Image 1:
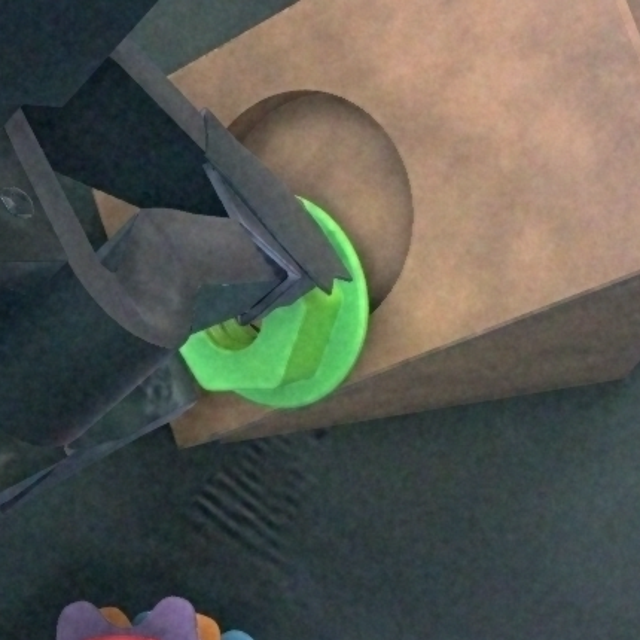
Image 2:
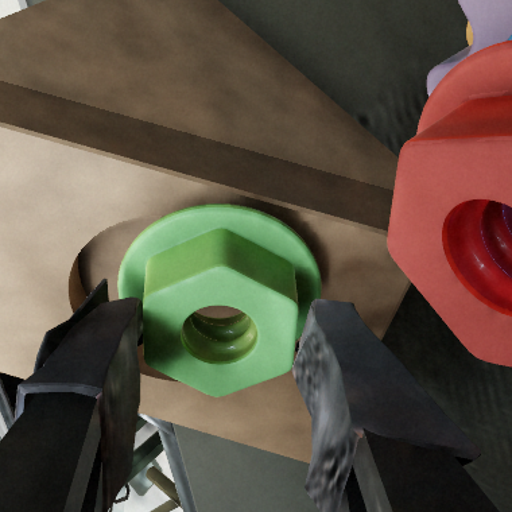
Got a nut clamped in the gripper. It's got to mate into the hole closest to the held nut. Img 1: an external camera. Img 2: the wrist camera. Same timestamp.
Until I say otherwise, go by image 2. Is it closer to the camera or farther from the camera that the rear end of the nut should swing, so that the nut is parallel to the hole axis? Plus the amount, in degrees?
Farther, 2.6°
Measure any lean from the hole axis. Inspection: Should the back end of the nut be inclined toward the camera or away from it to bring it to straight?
The back end should be inclined 2.6° away from the camera.
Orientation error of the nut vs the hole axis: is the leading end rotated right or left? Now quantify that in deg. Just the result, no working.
Left, 5.7°
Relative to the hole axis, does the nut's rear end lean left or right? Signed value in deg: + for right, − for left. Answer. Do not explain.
5.7
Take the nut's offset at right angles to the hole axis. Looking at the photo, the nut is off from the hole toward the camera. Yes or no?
Yes
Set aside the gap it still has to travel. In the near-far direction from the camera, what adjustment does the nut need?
Move it farther from the camera.
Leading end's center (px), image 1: (276, 299)
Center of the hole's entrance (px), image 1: (299, 215)
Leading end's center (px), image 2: (218, 285)
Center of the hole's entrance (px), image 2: (173, 304)
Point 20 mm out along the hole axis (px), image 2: (156, 383)
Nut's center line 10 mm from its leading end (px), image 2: (219, 323)
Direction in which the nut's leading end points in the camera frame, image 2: [0.08, -0.49, 0.87]
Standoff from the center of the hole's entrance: 5 mm
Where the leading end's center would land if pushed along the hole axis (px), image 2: (221, 266)
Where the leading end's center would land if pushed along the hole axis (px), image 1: (293, 297)
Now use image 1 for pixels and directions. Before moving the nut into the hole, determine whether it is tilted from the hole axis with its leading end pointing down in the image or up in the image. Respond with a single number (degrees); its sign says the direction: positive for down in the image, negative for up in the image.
-4.7
